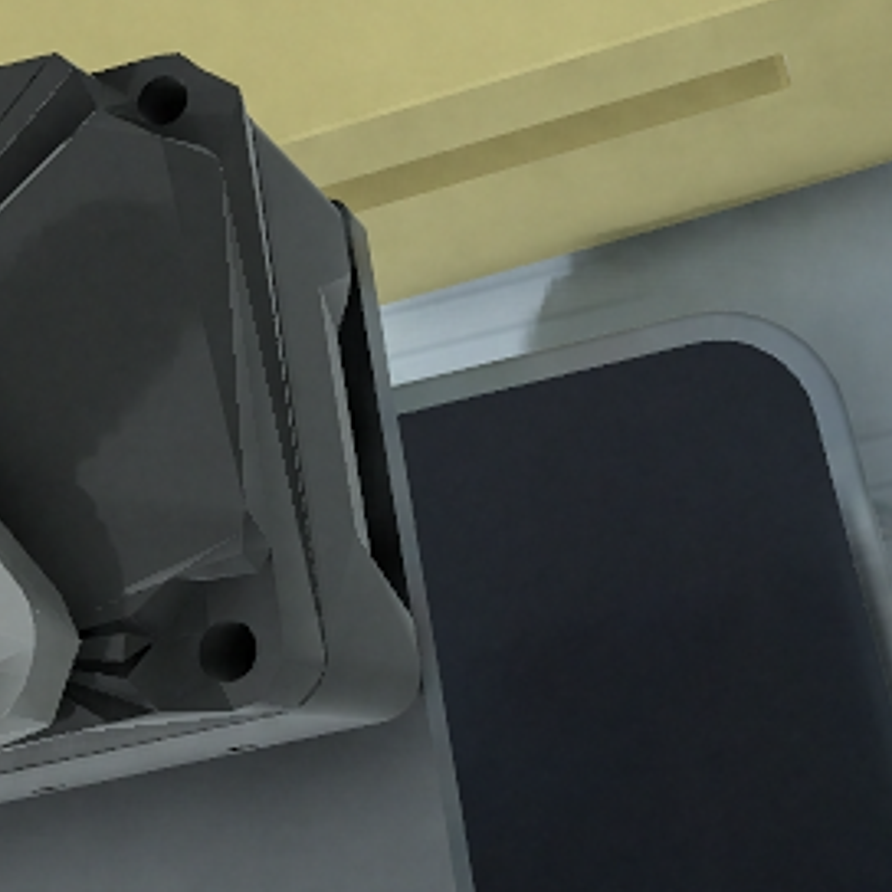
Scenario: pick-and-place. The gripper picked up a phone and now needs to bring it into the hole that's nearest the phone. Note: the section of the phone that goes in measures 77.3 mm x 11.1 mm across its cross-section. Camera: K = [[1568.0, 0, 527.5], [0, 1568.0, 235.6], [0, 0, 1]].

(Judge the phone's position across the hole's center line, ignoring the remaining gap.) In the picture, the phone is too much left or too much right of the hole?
Too much left

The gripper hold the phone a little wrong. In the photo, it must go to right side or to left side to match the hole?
Right side

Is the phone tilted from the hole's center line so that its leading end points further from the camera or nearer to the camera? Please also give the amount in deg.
4 deg nearer

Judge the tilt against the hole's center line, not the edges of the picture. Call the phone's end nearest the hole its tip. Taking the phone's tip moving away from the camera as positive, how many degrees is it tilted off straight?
-4°

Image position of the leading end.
(500,366)

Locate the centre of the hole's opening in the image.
(491,156)

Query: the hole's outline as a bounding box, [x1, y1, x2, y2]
[189, 51, 792, 250]

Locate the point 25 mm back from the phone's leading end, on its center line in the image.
(543,571)

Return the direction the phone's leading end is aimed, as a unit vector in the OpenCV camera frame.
[-0.21, -0.94, 0.26]

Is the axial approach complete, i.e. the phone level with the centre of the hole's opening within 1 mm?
no

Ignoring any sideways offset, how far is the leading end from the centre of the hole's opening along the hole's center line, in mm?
27.5 mm

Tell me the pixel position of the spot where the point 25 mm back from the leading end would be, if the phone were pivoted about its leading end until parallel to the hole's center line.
(545,570)

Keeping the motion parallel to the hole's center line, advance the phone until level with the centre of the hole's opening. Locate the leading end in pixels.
(455,160)
